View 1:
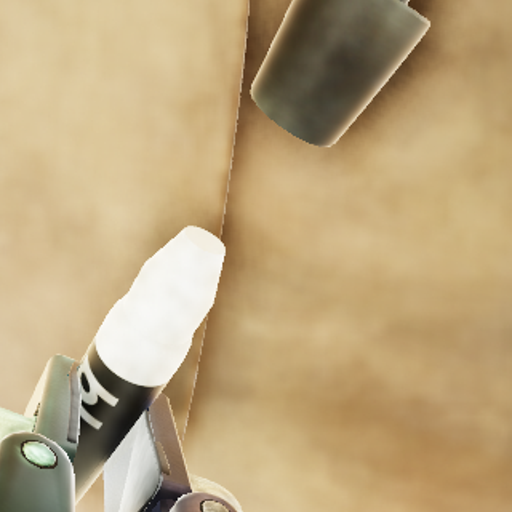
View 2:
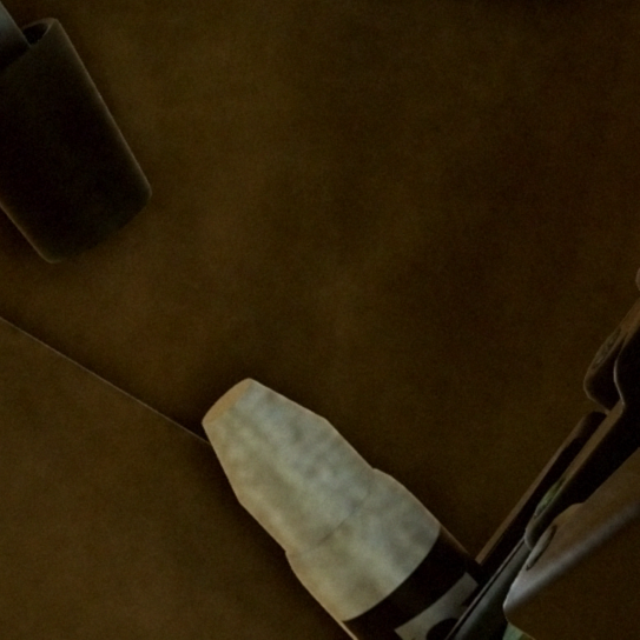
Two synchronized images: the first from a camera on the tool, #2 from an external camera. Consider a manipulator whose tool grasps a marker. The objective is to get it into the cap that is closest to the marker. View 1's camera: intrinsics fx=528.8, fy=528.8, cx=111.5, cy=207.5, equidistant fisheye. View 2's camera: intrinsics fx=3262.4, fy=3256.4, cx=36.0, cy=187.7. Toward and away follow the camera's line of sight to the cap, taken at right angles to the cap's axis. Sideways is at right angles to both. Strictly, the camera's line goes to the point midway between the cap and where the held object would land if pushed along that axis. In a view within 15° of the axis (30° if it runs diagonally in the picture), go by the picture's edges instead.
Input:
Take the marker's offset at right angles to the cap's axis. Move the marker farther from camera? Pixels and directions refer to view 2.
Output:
Yes
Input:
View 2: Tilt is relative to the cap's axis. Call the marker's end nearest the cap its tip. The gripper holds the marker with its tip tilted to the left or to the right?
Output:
The tip is tilted to the left.
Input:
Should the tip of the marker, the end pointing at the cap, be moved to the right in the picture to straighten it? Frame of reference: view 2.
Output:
Yes
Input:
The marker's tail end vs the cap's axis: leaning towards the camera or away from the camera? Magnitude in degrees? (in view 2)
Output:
towards, 5°
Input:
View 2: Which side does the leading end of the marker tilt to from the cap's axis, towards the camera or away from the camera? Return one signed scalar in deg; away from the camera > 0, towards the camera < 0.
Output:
5
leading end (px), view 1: [205, 240]
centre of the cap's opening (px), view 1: [293, 114]
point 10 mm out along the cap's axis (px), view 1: [259, 164]
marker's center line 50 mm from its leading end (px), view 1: [94, 416]
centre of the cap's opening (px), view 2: [97, 224]
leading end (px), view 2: [226, 401]
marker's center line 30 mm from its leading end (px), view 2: [394, 578]
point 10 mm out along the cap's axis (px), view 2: [143, 291]
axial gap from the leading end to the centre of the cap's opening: 27 mm
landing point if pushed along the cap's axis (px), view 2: [105, 222]
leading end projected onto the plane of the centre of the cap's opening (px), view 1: [289, 116]
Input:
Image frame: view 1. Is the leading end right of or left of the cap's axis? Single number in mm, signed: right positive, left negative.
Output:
0
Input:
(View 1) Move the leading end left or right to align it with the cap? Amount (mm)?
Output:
0 mm
